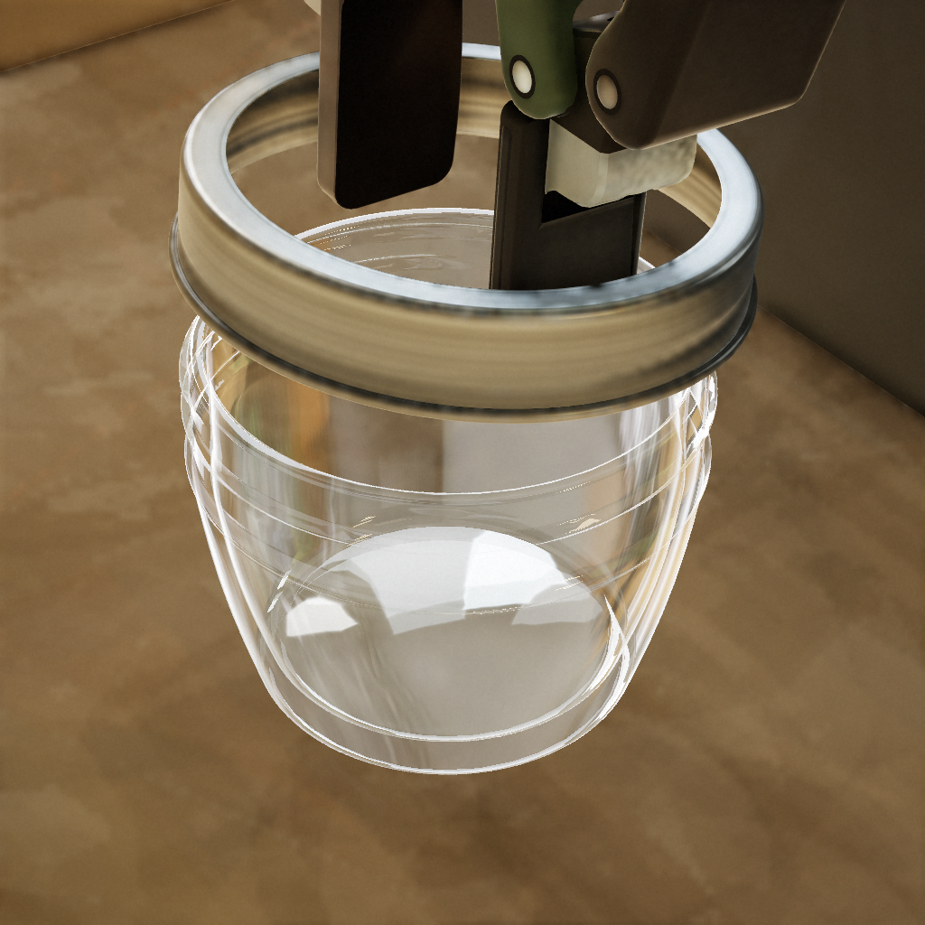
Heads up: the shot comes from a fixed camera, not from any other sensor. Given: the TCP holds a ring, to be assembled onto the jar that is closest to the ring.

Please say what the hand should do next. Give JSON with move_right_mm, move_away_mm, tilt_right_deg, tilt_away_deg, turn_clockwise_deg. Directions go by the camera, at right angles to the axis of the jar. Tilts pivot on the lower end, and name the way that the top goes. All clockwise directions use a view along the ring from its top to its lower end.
{"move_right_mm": -2.1, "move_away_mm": 10.7, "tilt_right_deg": -5, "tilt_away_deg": -3, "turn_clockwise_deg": 0}
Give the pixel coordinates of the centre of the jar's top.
(449, 342)
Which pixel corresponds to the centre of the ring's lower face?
(464, 264)
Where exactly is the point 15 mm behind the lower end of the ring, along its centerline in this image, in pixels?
(473, 175)
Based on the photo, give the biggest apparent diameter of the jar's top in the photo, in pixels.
524 px
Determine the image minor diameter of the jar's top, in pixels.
294 px
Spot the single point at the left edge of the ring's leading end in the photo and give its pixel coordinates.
(169, 239)
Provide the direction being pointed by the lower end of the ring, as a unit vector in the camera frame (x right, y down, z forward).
[-0.09, 0.83, 0.56]
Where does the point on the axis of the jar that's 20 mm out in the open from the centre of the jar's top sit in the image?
(450, 234)
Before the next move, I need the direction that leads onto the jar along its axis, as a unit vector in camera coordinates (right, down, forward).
[-0.01, 0.80, 0.60]
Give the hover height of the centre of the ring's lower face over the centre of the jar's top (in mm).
21.4 mm
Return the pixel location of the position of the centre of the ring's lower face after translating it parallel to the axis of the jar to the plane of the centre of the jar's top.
(462, 381)
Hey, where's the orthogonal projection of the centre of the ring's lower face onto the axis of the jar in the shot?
(450, 226)
